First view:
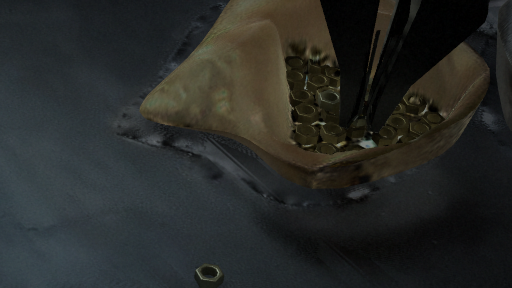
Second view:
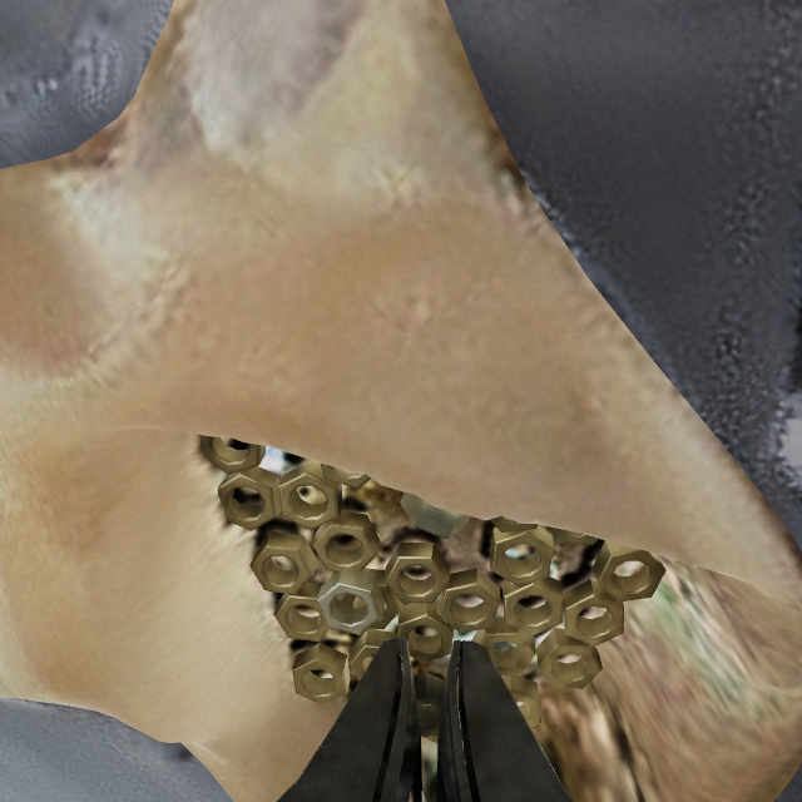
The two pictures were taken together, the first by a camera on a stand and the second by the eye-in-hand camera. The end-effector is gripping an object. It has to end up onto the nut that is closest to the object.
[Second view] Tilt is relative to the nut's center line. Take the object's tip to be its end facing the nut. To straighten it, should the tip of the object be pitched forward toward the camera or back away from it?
The tip should be pitched back away from the camera.
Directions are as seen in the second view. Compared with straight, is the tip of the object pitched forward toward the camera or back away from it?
The tip is pitched forward toward the camera.
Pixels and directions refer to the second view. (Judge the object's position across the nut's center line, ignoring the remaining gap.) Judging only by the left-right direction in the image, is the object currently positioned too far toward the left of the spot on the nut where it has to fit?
No
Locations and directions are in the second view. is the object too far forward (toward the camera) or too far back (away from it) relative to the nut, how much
too far back, 4 mm
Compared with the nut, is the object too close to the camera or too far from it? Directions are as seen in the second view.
Too far
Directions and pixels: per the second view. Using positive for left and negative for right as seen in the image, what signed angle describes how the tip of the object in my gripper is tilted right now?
4°
